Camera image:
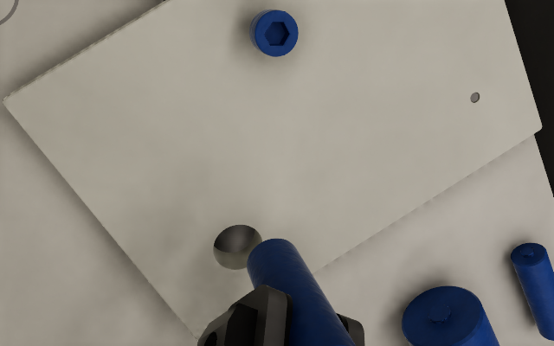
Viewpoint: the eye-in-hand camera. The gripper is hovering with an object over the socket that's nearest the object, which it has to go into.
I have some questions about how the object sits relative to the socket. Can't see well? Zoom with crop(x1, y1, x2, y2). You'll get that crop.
crop(180, 106, 420, 346)
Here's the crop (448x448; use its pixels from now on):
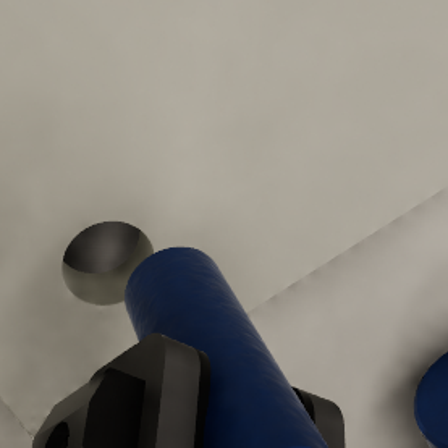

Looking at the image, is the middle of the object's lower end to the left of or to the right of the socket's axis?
right

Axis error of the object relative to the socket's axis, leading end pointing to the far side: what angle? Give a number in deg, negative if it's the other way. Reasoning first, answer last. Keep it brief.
If it were straight, the object would be seen about 33° from end-on
It's seen about 33° from end-on
Its rear end leans 33 - 33 = 0°
=> 0

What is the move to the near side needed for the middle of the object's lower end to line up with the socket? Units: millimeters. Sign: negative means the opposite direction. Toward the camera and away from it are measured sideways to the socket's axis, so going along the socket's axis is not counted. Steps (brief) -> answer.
Leading end at (173, 290), socket at (108, 264)
Gap along the axis ≈ 24.0 mm
Pushed straight in, it lands at (141, 225)
Its miss has a component of 22.6 px to the near side
Scale that way ≈ 4.84 px/mm
Offset = 22.6 / 4.84 = 4.7 mm
=> -4.7

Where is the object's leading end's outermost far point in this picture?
(189, 328)

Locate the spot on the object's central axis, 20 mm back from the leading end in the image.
(209, 362)

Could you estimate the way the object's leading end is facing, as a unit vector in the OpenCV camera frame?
[-0.26, -0.34, 0.91]

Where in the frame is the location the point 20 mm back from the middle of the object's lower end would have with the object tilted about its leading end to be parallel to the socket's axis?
(207, 361)
